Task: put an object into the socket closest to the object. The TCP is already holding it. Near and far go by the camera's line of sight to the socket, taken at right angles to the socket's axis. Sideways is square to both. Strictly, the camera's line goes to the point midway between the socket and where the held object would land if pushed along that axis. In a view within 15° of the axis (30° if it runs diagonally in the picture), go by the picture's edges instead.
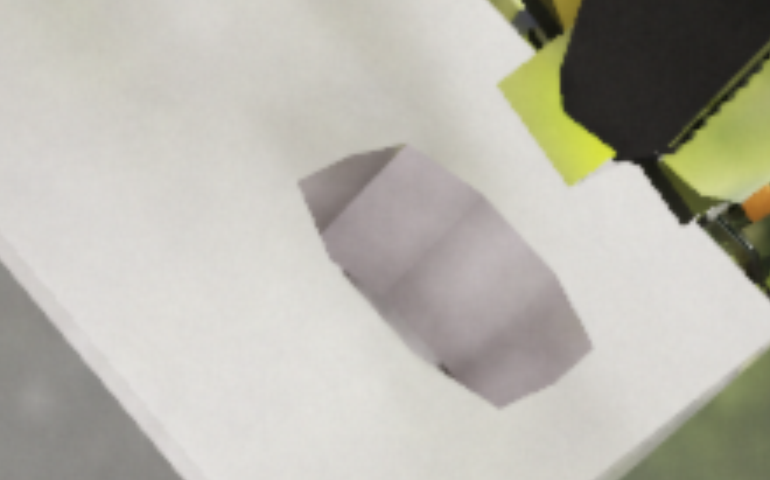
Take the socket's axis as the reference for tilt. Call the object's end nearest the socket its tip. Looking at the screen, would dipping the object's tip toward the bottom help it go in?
Yes
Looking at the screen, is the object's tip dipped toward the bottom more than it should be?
No
